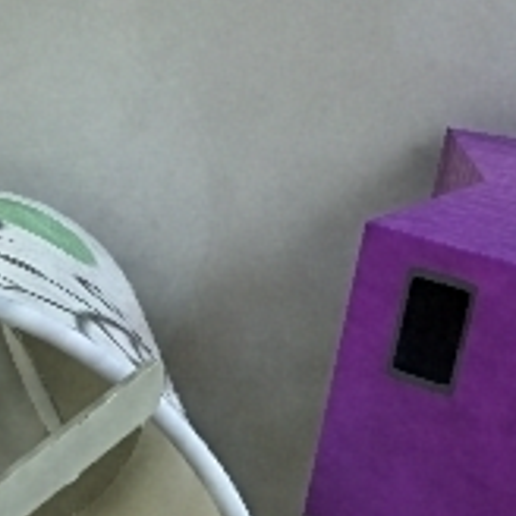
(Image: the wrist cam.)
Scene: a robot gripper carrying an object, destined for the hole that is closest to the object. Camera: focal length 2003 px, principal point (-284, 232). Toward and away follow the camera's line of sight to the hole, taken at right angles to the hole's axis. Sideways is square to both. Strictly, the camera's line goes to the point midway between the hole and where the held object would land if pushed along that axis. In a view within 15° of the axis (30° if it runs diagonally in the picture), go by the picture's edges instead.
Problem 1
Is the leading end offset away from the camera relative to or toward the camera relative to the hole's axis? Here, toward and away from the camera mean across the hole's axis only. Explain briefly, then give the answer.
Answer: Leading end at (158, 380), hole at (430, 330)
Gap along the axis ≈ 48.9 mm
Pushed straight in, it lands at (354, 301)
Its miss has a component of 55.0 px away from the camera
Scale that way ≈ 7.82 px/mm
Offset = 55.0 / 7.82 = 7.0 mm
=> away

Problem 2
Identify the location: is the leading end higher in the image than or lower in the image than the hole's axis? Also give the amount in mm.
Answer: higher, 6.8 mm

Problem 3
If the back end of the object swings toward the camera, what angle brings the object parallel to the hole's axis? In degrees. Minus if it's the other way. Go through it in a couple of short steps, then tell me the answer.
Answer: Leading end at (158, 380)
20 mm back along its center line: (61, 457)
If it were straight, that would be at (57, 421)
The difference has a component of 13.5 px away from the camera
At about 8.57 px/mm, that's 13.5 / 8.57 = 1.6 mm
Its back end leans asin(1.6 / 20) = 5° that way, so its leading end points toward the camera
=> 5
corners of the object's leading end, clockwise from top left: (155, 354), (165, 357), (162, 406), (151, 403)
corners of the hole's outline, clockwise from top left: (412, 275), (471, 292), (449, 387), (391, 368)
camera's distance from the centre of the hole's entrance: 25.4 cm
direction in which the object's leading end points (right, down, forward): [0.63, -0.32, 0.71]
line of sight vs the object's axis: 37 degrees
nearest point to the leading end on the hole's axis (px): (242, 417)
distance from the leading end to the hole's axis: 9.8 mm
